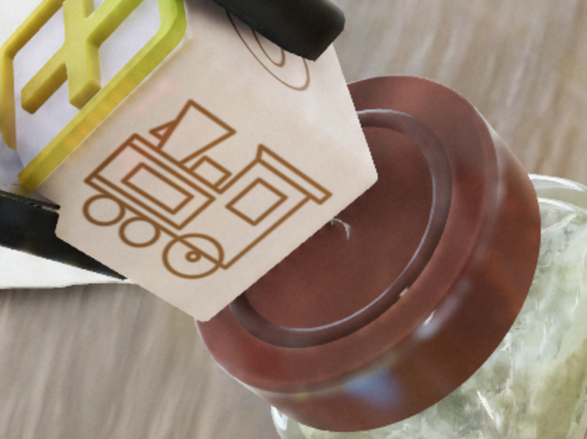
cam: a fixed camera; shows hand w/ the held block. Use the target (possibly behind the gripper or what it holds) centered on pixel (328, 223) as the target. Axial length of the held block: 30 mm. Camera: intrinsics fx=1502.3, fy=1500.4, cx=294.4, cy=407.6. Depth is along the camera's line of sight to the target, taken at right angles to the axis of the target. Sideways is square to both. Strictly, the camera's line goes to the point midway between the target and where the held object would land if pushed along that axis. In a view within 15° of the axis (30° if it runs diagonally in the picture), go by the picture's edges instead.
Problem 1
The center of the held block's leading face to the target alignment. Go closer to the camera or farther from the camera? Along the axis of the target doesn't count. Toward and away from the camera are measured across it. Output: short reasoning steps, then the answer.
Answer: Leading end at (270, 178), target at (328, 223)
Gap along the axis ≈ 9.5 mm
Pushed straight on, it lands at (313, 219)
Its miss has a component of 13.9 px farther from the camera
Scale that way ≈ 5.42 px/mm
Offset = 13.9 / 5.42 = 2.6 mm
=> closer
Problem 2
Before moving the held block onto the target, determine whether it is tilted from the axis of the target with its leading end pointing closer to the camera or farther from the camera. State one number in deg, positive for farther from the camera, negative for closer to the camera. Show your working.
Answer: If it were straight, the held block would be seen about 51° from end-on
It's seen about 58° from end-on
Its back end leans 58 - 51 = 7° farther from the camera, so its leading end points closer to the camera
=> -7
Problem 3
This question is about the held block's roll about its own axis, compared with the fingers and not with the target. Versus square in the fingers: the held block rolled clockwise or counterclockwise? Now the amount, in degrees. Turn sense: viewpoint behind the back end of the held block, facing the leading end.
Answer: 13° clockwise
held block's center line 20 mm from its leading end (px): (145, 88)
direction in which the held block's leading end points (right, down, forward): [0.68, 0.41, 0.61]
